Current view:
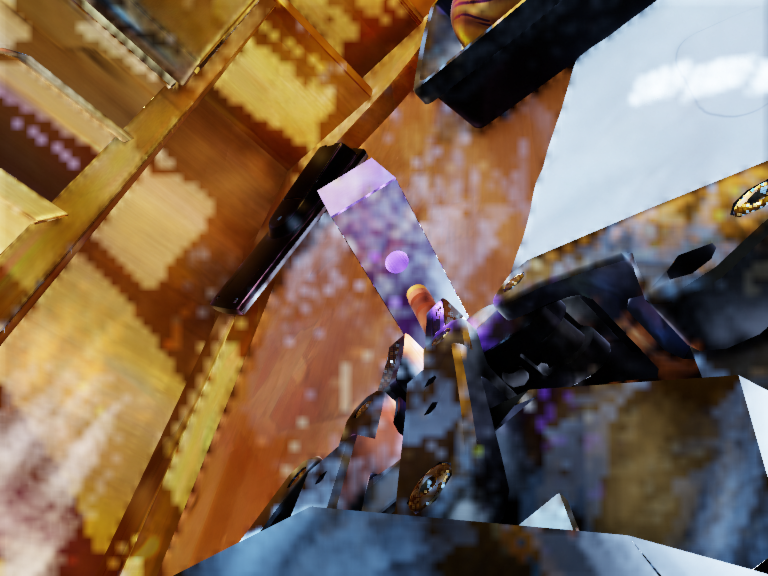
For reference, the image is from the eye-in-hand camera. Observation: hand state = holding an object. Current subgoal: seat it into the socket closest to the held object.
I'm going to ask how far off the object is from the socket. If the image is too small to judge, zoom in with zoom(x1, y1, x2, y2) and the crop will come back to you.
zoom(360, 230, 470, 340)
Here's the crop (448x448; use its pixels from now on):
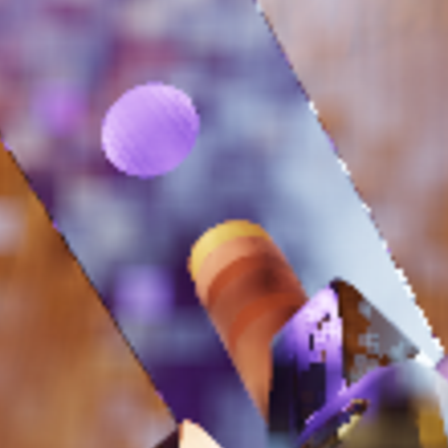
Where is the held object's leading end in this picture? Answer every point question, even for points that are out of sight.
(230, 256)
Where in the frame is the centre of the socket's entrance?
(150, 130)
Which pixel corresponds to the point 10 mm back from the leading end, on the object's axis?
(266, 321)
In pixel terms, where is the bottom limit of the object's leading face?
(227, 293)
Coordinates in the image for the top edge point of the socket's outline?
(151, 84)
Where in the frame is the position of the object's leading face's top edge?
(233, 219)
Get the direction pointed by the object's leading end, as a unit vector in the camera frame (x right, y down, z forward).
[-0.24, -0.52, 0.82]
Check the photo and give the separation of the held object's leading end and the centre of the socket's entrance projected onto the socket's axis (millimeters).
13.6
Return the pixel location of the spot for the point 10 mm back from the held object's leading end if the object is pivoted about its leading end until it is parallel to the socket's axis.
(266, 306)
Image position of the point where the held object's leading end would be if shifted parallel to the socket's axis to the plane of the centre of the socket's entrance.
(187, 196)
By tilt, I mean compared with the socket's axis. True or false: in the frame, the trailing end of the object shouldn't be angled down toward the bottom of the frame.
True
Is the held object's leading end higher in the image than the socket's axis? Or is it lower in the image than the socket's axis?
Lower
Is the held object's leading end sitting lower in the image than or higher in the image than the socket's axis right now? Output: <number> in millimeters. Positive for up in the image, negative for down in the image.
-6.8
